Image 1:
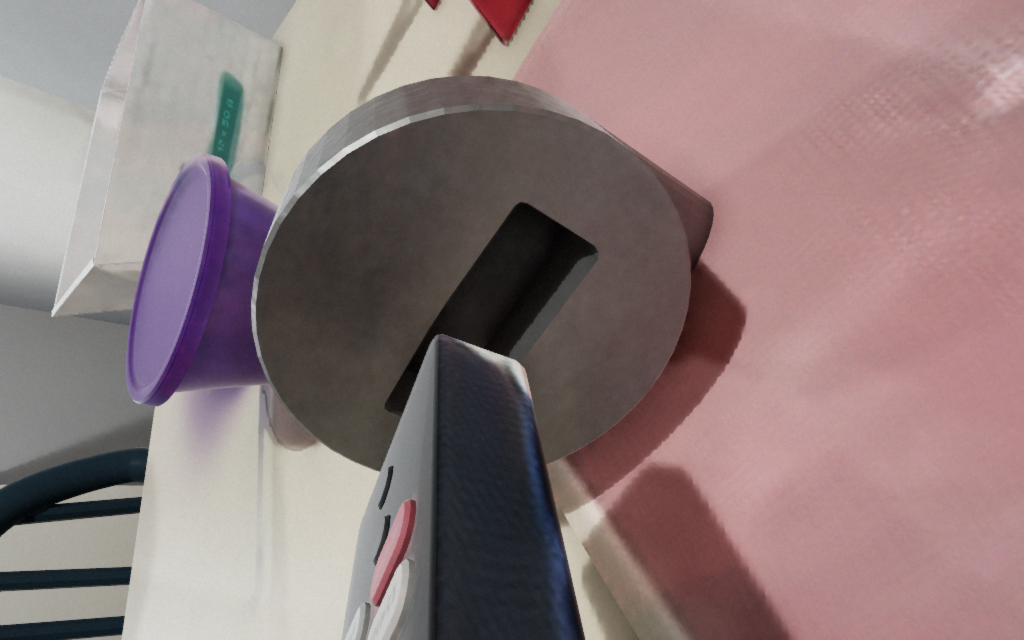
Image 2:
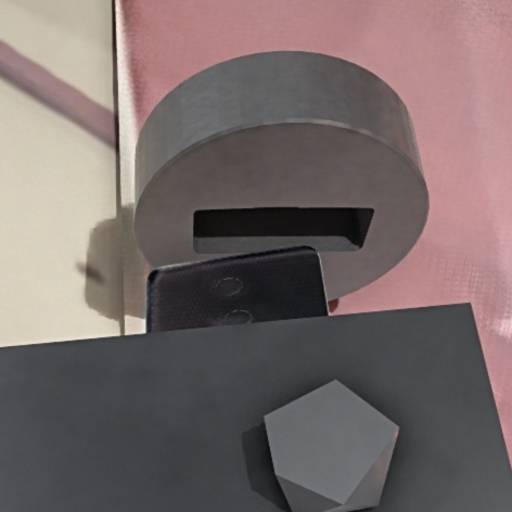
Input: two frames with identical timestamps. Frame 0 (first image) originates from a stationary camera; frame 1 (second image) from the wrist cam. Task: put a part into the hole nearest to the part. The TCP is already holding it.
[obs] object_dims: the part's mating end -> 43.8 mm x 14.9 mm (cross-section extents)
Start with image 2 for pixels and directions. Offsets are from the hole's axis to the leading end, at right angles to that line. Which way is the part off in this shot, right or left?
It's off to the left.
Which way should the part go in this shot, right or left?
It should go right.
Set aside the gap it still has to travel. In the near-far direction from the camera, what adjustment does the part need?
Move it farther from the camera.
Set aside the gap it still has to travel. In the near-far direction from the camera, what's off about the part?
It's too near the camera.
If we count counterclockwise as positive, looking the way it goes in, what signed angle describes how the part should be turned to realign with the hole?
-11°
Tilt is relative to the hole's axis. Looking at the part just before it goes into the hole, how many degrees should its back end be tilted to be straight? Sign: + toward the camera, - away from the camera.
-6°
